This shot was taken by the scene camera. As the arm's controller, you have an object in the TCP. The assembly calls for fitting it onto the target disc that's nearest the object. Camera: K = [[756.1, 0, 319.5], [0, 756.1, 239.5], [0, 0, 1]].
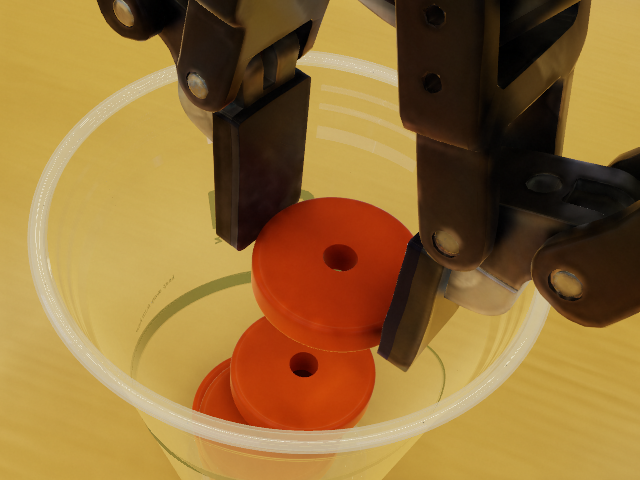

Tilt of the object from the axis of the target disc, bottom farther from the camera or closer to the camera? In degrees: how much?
0°

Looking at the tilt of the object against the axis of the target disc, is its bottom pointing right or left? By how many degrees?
0°

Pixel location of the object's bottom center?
[335, 283]

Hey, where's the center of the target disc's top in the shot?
[303, 364]

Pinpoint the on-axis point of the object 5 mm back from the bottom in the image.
[338, 269]

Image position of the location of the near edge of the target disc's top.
[293, 430]

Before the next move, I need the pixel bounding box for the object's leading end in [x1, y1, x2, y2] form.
[251, 220, 419, 355]

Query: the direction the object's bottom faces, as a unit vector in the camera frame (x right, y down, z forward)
[-0.09, 0.65, 0.76]

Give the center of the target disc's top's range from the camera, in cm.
19.8 cm

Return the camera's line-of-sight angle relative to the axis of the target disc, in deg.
31

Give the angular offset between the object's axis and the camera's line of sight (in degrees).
38

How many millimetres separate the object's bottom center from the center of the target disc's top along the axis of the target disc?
35 mm

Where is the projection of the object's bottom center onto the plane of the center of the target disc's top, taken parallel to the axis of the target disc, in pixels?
[322, 363]

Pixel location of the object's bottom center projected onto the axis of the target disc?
[314, 283]
